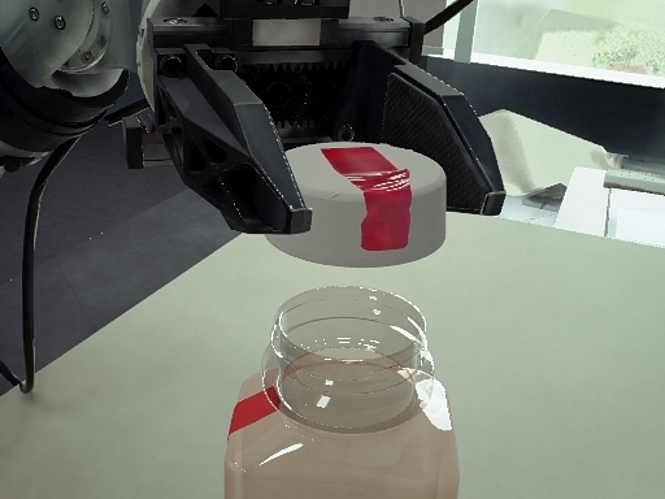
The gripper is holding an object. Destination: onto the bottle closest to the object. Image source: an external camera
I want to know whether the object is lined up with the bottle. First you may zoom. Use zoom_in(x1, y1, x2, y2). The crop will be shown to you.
zoom_in(220, 110, 570, 460)
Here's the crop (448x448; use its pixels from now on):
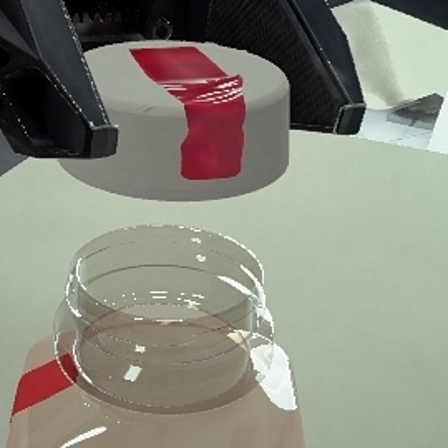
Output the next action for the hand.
Move the object 1.7 mm nearer to the camera. Then guide it straight on.
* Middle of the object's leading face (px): (171, 152)
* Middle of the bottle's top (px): (166, 267)
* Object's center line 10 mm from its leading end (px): (174, 97)
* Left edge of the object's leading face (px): (55, 146)
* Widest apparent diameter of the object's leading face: 233 px
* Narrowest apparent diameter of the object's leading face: 90 px
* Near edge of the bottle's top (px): (164, 322)
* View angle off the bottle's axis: 60.0°
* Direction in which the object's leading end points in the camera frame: [-0.03, 0.91, 0.41]
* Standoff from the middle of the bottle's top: 22.0 mm
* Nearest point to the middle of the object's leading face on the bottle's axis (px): (172, 156)
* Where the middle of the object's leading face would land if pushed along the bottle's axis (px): (165, 263)
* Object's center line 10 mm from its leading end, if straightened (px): (174, 97)
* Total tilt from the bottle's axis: 0.5°
